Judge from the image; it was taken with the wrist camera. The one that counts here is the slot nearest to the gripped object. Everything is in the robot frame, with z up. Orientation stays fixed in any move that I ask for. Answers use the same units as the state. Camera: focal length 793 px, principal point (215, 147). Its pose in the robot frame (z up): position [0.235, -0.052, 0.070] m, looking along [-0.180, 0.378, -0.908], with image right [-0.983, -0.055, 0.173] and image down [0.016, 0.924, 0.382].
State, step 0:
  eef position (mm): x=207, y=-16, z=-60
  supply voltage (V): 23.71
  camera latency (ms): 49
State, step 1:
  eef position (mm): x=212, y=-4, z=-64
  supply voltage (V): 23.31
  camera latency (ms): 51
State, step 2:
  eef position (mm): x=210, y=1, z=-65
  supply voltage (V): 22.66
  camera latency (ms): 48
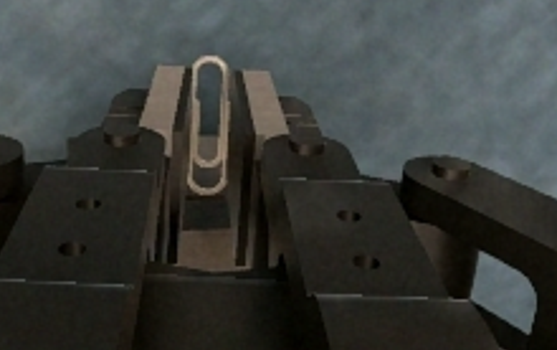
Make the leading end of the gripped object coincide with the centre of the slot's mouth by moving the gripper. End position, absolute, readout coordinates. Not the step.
x=209, y=4, z=-69
